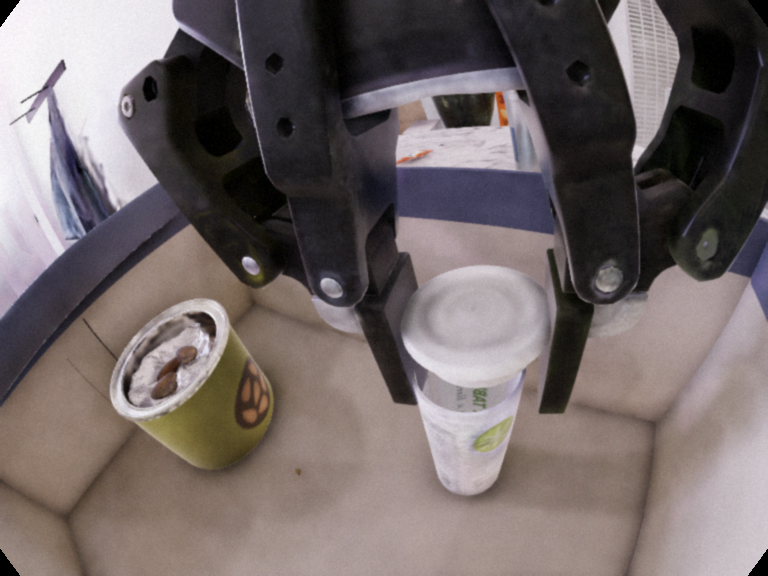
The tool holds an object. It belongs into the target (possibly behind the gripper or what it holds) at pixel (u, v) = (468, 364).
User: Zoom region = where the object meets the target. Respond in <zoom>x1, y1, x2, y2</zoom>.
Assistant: <zoom>370, 260, 590, 480</zoom>
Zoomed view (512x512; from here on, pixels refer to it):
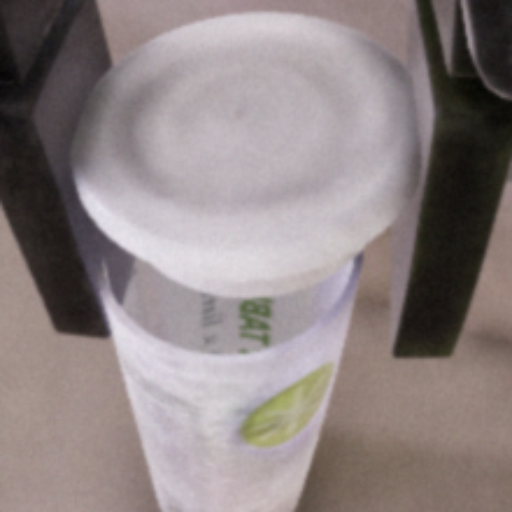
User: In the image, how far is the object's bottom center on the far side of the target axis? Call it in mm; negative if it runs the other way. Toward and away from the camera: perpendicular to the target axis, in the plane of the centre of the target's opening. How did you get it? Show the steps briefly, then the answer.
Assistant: Bottom at (254, 190), target at (228, 243)
Gap along the axis ≈ 6.4 mm
Pushed straight in, it lands at (254, 227)
Its miss has a component of 15.0 px away from the camera
Scale that way ≈ 7.23 px/mm
Offset = 15.0 / 7.23 = 2.1 mm
Answer: 2.1
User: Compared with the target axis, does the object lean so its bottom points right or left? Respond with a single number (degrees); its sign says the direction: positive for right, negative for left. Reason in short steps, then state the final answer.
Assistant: Bottom at (254, 190)
10 mm back along its center line: (247, 119)
If it were straight, that would be at (253, 122)
The difference has a component of 5.6 px left
At about 10.36 px/mm, that's 5.6 / 10.36 = 0.5 mm
Its tail end leans asin(0.5 / 10) = 3° that way, so its bottom points right
Answer: 3
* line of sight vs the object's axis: 43°
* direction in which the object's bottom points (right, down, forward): [0.26, 0.79, 0.56]
